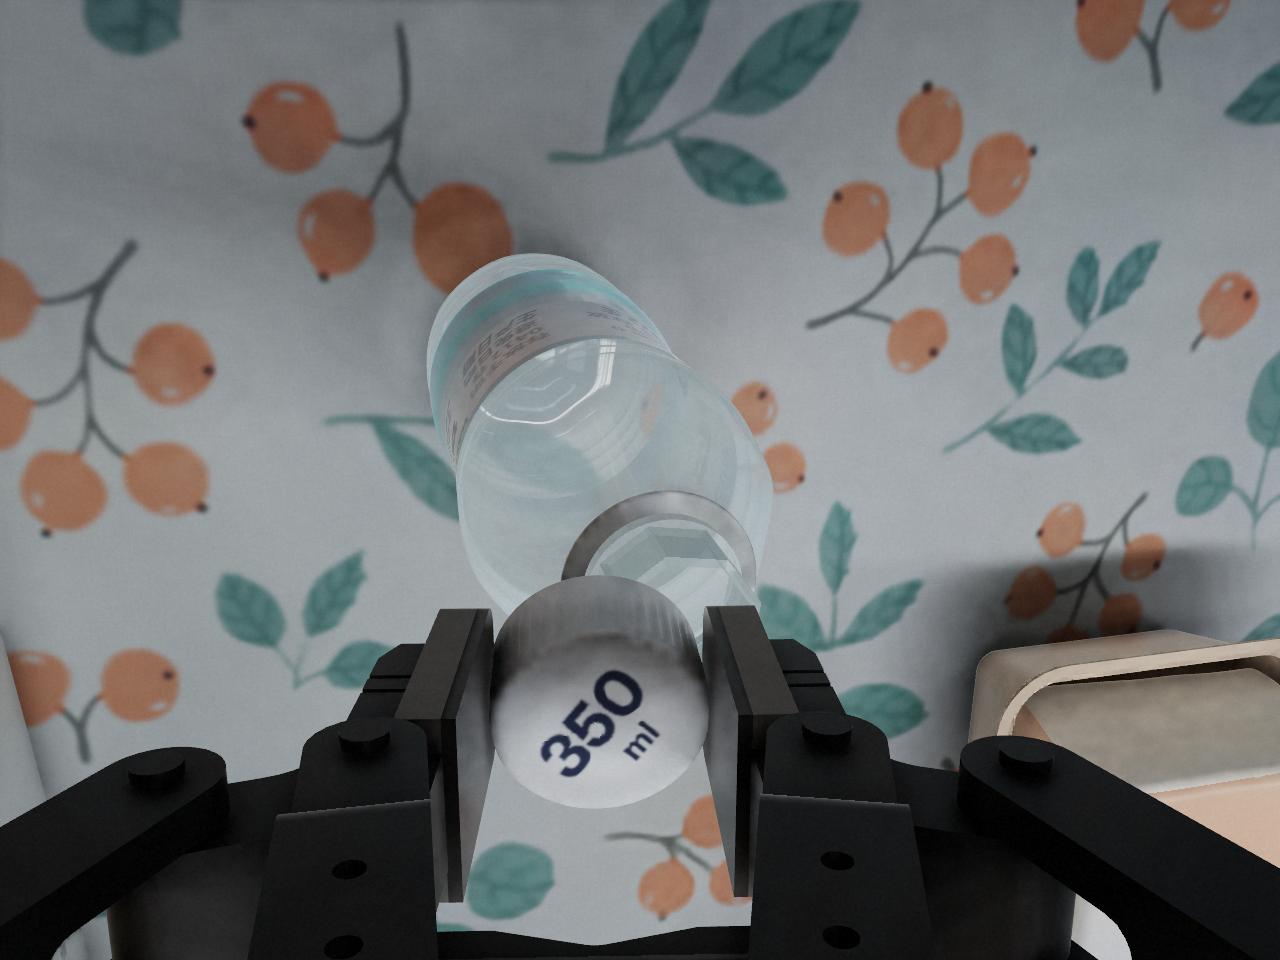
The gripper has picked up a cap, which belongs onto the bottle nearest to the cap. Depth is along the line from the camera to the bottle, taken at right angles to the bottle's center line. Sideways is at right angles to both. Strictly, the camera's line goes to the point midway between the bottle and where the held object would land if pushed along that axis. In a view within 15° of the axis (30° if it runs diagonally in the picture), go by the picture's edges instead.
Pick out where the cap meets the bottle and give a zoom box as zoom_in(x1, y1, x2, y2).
zoom_in(250, 310, 900, 960)
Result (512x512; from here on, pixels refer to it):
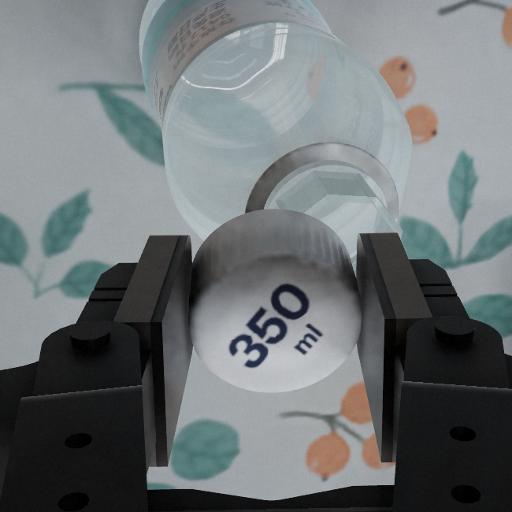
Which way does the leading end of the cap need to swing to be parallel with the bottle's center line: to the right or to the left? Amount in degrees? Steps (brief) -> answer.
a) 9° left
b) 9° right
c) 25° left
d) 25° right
Leading end at x=271, y=278
10 mm back along its center line: x=275, y=311
If it were straight, that would be at x=282, y=307
The difference has a component of 8.5 px to the left
At about 5.84 px/mm, that's 8.5 / 5.84 = 1.5 mm
Its tail end leans asin(1.5 / 10) = 9° that way, so its leading end points to the right
Final answer: a
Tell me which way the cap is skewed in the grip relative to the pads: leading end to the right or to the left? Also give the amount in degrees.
left, 4°
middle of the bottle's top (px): x=341, y=250
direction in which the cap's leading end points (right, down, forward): [-0.10, -0.43, 0.90]
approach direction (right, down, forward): [-0.22, -0.35, 0.91]
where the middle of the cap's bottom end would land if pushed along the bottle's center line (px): x=267, y=267
